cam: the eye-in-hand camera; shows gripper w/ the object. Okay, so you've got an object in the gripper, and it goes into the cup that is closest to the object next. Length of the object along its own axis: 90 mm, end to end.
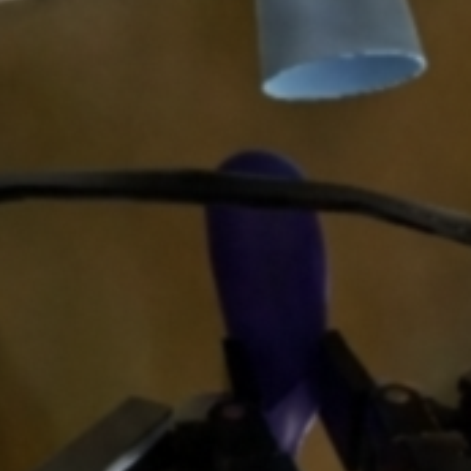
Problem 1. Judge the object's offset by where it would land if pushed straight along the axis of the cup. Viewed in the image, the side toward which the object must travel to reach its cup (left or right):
Right
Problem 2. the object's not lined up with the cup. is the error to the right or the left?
to the left
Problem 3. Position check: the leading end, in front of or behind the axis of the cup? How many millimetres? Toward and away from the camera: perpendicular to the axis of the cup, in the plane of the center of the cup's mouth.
Unclear from this view: probably between 9.0 mm in front and 5.0 mm behind. I'd look again from closer, or from another side.
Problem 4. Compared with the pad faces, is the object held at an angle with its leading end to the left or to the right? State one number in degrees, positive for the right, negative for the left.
-3.9
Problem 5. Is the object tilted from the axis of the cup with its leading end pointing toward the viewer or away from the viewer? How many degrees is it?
Away, 14.0°
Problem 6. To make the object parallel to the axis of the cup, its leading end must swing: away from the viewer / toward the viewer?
Toward
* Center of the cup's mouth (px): x=344, y=77
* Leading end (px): x=249, y=153
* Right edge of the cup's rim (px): x=422, y=68
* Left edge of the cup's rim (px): x=265, y=89
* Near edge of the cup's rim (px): x=348, y=56
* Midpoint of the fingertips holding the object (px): x=278, y=361
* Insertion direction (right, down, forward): [-0.13, -0.99, -0.02]
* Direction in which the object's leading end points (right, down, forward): [-0.13, -0.97, 0.22]
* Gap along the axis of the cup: 19.0 mm
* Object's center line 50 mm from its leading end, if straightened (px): x=273, y=329
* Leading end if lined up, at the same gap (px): x=355, y=141
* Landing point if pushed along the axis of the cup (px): x=239, y=88
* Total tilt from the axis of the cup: 14.2°
